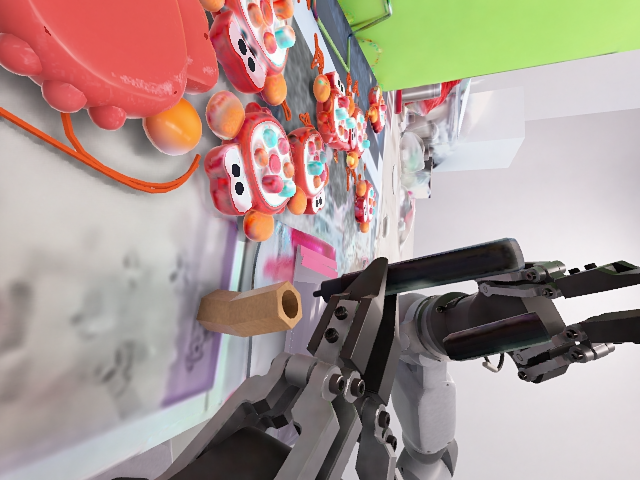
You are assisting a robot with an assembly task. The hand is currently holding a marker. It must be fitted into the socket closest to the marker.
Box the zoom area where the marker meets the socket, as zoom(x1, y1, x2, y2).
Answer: zoom(200, 210, 390, 400)
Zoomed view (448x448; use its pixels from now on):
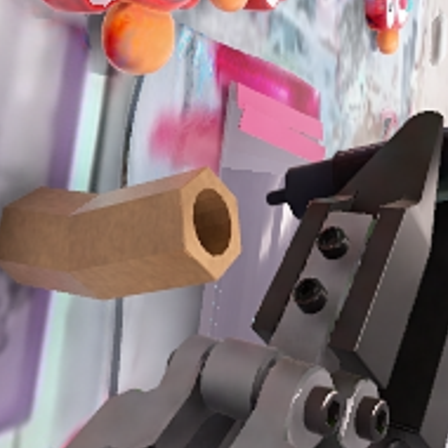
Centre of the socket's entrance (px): (213, 221)
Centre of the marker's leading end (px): (266, 199)
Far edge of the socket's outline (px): (230, 217)
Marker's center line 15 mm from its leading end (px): (321, 188)
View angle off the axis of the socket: 57 degrees
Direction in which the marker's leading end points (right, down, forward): [-0.87, 0.26, 0.41]
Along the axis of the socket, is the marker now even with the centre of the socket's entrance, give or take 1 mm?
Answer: No
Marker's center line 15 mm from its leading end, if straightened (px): (321, 187)
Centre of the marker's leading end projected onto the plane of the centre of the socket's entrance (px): (189, 217)
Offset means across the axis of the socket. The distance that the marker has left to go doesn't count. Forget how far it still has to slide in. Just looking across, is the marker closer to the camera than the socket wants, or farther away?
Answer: closer
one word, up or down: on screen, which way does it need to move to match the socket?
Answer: down
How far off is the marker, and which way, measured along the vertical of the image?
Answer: 2 mm toward the top
